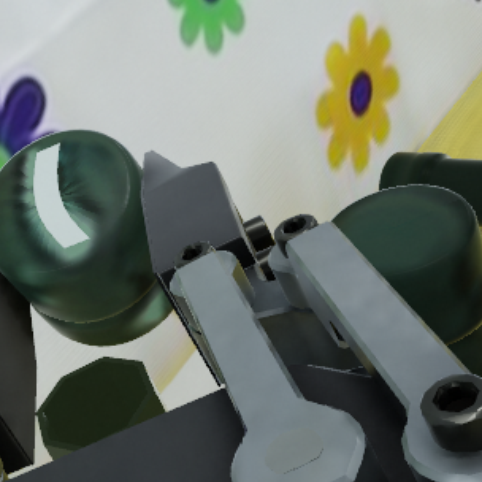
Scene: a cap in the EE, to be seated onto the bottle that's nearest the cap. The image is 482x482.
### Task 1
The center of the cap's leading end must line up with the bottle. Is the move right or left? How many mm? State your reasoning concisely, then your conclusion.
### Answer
Bottom at (116, 274), bottle at (93, 401)
Gap along the axis ≈ 23.4 mm
Pushed straight on, it lands at (161, 361)
Its miss has a component of 79.0 px right
Scale that way ≈ 4.93 px/mm
Offset = 79.0 / 4.93 = 16.0 mm
So: 16.0 mm left

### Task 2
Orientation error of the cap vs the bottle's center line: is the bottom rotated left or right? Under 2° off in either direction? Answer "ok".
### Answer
Right

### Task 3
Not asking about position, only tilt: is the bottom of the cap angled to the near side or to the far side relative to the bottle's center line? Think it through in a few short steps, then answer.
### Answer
If it were straight, the cap would be seen about 58° from end-on
It's seen about 36° from end-on
Its top leans 58 - 36 = 22° to the near side, so its bottom points to the far side
So: Far side

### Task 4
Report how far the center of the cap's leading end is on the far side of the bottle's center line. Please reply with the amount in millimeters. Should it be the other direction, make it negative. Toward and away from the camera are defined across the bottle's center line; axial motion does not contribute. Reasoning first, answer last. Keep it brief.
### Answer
Bottom at (116, 274), bottle at (93, 401)
Gap along the axis ≈ 23.4 mm
Pushed straight on, it lands at (161, 361)
Its miss has a component of 2.5 px to the far side
Scale that way ≈ 3.13 px/mm
Offset = 2.5 / 3.13 = 0.8 mm
So: 0.8

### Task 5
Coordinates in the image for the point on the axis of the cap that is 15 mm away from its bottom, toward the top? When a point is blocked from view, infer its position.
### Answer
(85, 236)

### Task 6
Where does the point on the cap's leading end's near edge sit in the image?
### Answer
(156, 331)

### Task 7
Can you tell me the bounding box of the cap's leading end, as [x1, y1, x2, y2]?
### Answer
[44, 205, 194, 349]

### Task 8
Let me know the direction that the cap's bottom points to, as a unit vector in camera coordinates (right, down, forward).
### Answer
[0.44, 0.53, 0.72]

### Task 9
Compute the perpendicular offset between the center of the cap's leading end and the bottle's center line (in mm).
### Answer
16.0
